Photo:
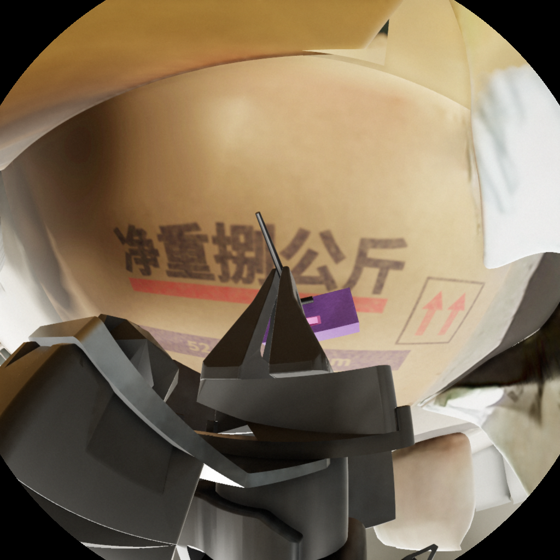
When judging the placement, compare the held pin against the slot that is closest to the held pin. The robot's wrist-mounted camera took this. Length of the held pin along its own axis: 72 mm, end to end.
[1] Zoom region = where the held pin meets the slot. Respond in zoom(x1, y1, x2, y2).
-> zoom(190, 200, 400, 410)
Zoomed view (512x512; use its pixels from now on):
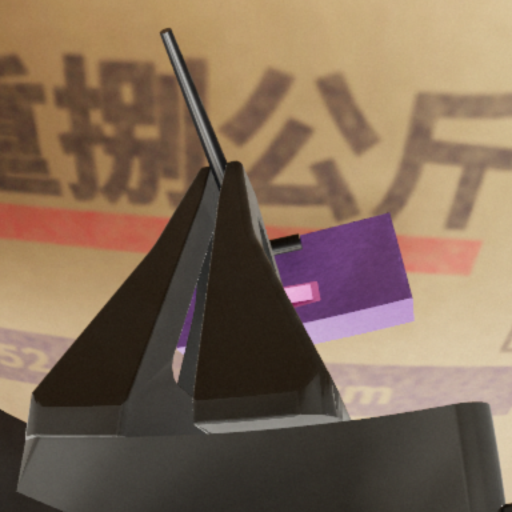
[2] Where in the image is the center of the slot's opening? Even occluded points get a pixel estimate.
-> (267, 302)
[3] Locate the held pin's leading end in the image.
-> (255, 257)
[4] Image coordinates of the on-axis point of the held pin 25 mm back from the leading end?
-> (229, 193)
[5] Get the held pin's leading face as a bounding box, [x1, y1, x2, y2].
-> [208, 241, 303, 272]
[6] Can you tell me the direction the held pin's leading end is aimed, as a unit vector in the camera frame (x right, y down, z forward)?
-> [0.30, 0.74, 0.61]
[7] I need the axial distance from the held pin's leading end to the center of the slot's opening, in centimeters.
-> 2.46
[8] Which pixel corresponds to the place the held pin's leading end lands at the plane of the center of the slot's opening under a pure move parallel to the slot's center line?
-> (276, 290)
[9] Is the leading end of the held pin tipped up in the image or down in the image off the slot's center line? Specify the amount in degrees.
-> 15.5° down
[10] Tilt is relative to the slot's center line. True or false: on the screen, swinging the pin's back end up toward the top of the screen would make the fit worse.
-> True
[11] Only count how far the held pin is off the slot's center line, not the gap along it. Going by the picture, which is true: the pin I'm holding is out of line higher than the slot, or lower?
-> higher
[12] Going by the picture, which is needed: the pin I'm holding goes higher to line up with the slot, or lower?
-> lower
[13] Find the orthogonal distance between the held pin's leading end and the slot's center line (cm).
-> 0.48
